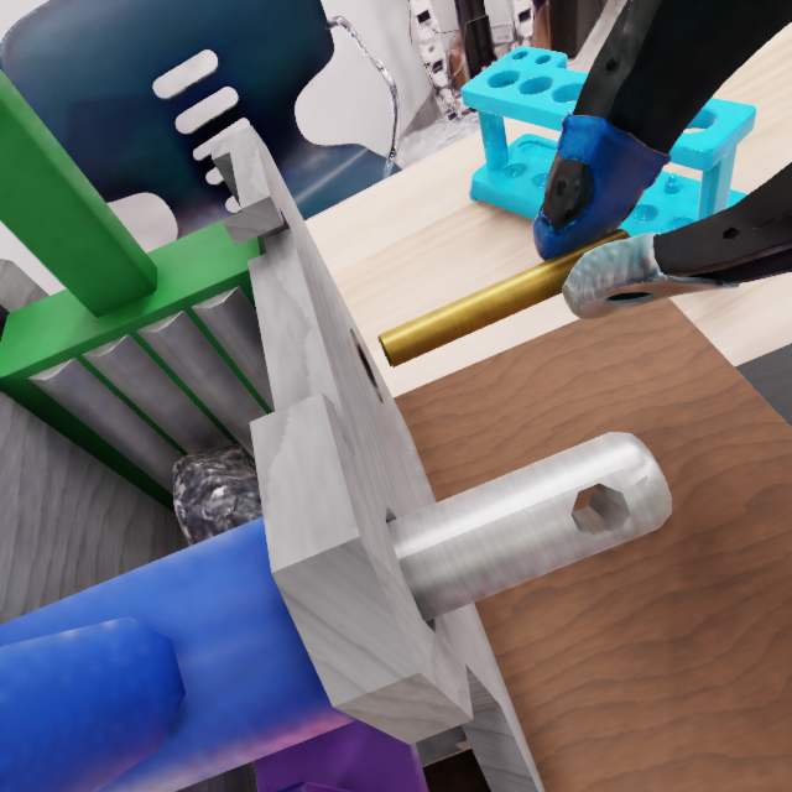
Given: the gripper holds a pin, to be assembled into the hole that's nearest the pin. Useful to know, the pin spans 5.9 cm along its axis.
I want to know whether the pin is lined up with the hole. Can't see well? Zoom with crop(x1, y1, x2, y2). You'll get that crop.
crop(280, 240, 490, 450)
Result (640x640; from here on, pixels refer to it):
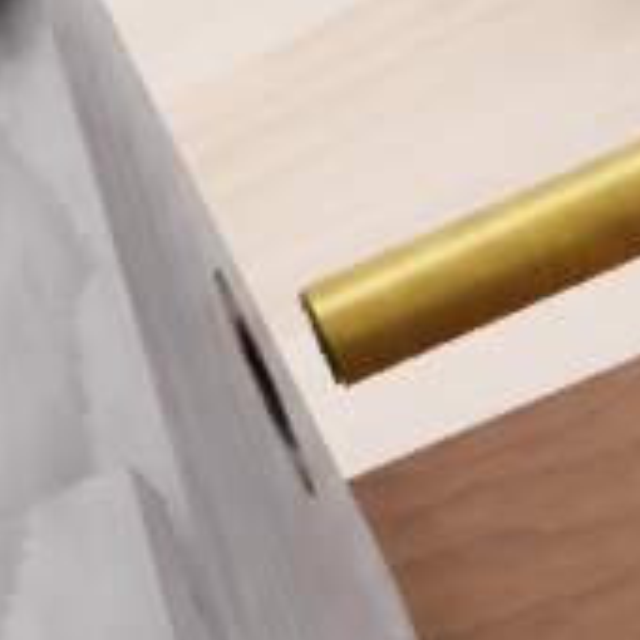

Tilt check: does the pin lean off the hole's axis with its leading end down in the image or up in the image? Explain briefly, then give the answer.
Leading end at [316, 341]
20 mm back along its center line: [567, 230]
If it were straight, that would be at [572, 237]
The difference has a component of 8.6 px up in the image
At about 13.8 px/mm, that's 8.6 / 13.8 = 0.6 mm
Its tail end leans asin(0.6 / 20) = 2° that way, so its leading end points down in the image
Final answer: Down

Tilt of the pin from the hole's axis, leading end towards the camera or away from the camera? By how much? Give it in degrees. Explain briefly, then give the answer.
If it were straight, the pin would be seen about 87° from end-on
It's seen about 92° from end-on
Its tail end leans 92 - 87 = 5° away from the camera, so its leading end points towards the camera
Final answer: Towards, 5°

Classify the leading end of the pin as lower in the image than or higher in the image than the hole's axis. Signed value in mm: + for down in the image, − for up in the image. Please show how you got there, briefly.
Leading end at [316, 341], hole at [262, 383]
Gap along the axis ≈ 4.7 mm
Pushed straight in, it lands at [256, 365]
Its miss has a component of 19.0 px up in the image
Scale that way ≈ 13.78 px/mm
Offset = 19.0 / 13.78 = 1.4 mm
Final answer: -1.4

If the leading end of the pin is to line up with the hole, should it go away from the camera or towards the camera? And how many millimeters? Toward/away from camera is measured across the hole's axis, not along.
Can't tell exactly from this view: probably between 4.0 mm towards and 10.0 mm away. A closer look or another angle would help.

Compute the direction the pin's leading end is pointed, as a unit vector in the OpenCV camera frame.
[-0.91, 0.41, -0.02]

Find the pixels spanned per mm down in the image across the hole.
13.8

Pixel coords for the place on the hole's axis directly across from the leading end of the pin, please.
[323, 359]
